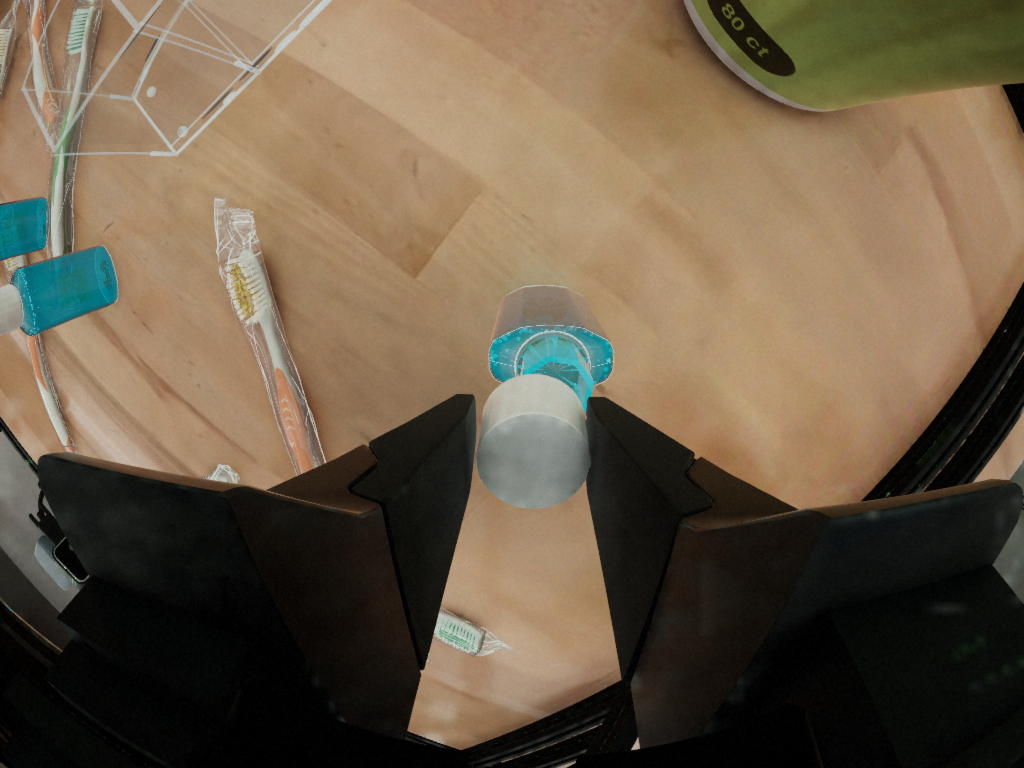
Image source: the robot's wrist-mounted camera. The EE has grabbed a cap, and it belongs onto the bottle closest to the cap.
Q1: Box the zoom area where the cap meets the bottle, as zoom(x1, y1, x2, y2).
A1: zoom(420, 300, 660, 540)
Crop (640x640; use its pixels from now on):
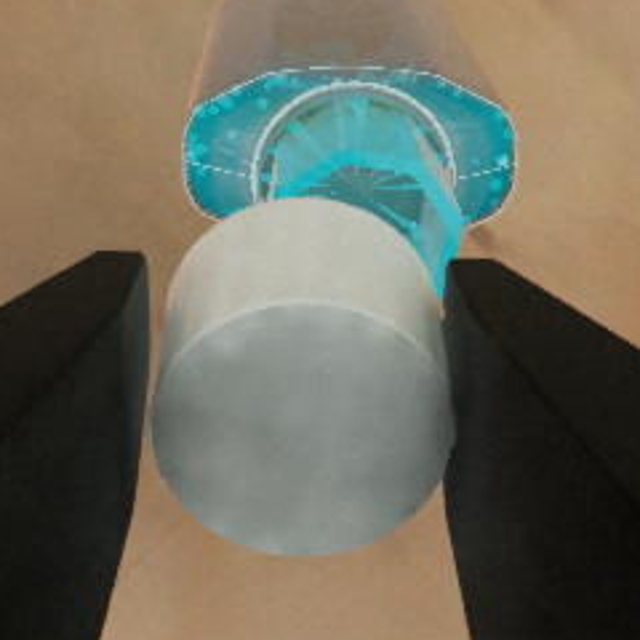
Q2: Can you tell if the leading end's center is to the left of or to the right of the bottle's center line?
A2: Left
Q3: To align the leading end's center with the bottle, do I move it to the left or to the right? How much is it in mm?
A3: 5.7 mm right
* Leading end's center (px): (302, 322)
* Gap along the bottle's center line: 6.4 mm
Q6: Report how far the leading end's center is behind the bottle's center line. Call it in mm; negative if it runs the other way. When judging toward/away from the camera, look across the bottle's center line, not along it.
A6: 4.1
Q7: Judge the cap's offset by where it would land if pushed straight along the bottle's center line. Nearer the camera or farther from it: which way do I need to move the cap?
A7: Nearer the camera.
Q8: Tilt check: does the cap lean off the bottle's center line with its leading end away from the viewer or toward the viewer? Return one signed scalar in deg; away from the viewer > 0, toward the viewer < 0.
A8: 0
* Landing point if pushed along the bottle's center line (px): (302, 289)
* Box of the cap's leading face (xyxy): [166, 194, 438, 437]
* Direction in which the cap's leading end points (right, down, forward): [0.04, -0.38, 0.92]
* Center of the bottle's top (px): (363, 242)
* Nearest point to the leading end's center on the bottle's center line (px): (367, 273)
